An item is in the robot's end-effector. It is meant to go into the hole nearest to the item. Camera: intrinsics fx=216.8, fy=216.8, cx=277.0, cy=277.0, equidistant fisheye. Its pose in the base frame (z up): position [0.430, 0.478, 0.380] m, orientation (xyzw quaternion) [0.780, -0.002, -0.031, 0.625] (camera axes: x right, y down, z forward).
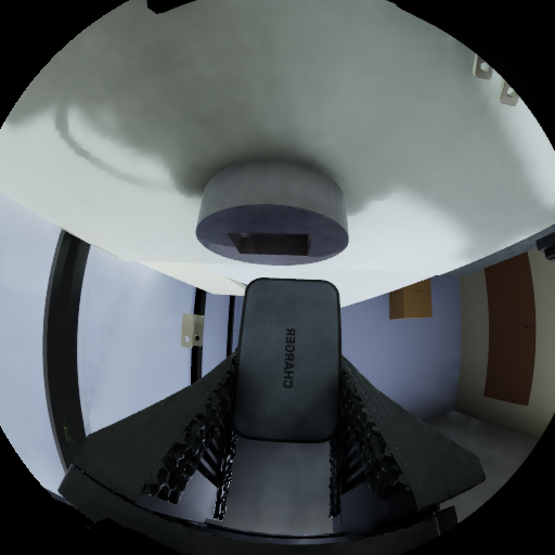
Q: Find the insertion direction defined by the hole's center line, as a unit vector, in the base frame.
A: [0.00, 0.00, -1.00]

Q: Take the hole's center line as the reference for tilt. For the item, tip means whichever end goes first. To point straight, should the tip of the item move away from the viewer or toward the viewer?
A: toward

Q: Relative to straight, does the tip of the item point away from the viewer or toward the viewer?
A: away

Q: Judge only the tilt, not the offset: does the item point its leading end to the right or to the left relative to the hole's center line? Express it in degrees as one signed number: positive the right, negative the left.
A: 1

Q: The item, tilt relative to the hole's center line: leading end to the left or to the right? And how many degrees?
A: 1° right

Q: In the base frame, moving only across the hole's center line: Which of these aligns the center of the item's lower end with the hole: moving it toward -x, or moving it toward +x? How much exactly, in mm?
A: 12 mm -x

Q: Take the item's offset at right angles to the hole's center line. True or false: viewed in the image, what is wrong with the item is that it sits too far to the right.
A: True

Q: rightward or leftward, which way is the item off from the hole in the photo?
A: rightward

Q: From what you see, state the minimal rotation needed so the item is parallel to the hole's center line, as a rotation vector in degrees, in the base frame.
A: [15, 1, 0]

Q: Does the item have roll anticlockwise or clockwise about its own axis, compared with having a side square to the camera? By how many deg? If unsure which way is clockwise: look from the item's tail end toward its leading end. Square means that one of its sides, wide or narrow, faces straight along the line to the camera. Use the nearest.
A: 0°

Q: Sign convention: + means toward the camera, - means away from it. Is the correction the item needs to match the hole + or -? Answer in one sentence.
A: The correction is -.

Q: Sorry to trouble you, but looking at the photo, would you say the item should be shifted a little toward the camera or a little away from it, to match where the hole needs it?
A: away
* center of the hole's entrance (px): (271, 245)
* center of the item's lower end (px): (292, 291)
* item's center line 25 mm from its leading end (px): (289, 343)
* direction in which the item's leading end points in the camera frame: [0.06, -0.88, 0.47]
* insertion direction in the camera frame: [0.05, -0.97, 0.22]

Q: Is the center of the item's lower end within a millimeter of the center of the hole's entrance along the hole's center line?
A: no
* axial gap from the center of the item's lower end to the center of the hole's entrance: 27 mm
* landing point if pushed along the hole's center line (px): (293, 239)
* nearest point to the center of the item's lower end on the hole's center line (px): (269, 293)
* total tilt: 15°
